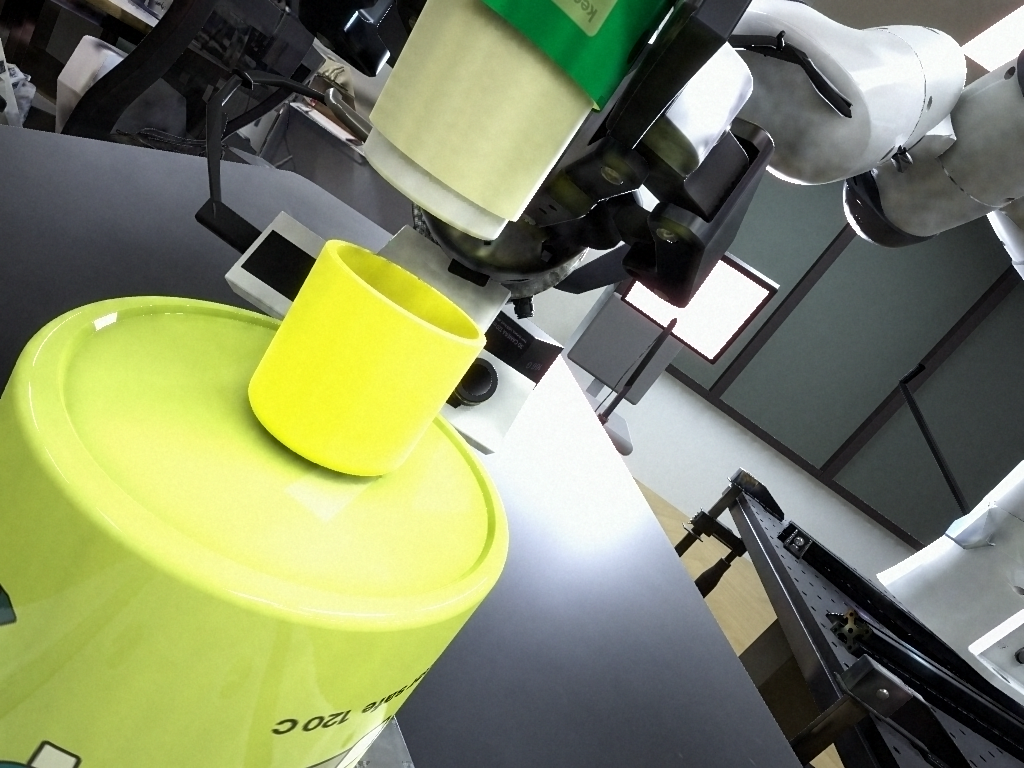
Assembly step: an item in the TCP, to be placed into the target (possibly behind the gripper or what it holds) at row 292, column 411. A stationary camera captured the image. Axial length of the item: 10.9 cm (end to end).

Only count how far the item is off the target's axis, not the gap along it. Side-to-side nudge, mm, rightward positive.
5 mm
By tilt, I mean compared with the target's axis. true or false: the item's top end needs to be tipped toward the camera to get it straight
false
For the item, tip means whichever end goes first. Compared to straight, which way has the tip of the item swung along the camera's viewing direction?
Away from the camera
